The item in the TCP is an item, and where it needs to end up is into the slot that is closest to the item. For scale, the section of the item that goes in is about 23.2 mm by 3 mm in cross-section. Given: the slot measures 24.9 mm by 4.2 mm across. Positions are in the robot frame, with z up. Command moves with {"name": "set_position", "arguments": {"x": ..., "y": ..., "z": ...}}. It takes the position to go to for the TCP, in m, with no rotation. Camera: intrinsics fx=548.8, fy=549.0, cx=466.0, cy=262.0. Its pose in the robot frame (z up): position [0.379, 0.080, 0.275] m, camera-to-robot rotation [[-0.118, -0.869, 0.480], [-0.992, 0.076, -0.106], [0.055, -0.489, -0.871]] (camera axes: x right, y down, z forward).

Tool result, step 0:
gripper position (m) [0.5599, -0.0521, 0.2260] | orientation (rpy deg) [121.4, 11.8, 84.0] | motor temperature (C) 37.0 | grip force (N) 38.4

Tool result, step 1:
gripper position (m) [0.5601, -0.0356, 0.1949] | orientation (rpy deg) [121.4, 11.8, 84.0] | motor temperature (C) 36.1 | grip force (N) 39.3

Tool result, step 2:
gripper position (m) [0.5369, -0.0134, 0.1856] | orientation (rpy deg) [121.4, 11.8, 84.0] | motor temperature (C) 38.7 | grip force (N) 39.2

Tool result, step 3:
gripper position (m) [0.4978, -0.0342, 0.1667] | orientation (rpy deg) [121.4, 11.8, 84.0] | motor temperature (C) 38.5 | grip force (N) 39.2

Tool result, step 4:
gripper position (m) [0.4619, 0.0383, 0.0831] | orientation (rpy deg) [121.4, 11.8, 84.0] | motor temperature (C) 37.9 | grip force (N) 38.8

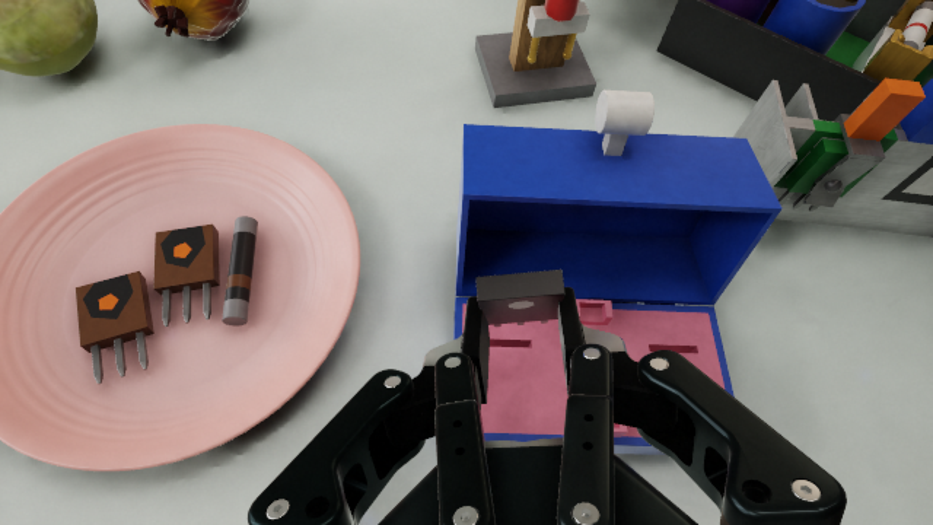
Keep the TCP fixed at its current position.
{"name": "set_position", "arguments": {"x": 0.4619, "y": 0.0383, "z": 0.0831}}

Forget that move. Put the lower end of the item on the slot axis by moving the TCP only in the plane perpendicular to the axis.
{"name": "set_position", "arguments": {"x": 0.4664, "y": 0.0397, "z": 0.0831}}

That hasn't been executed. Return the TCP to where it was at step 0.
{"name": "set_position", "arguments": {"x": 0.5599, "y": -0.0521, "z": 0.2260}}

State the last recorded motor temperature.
37.9 C
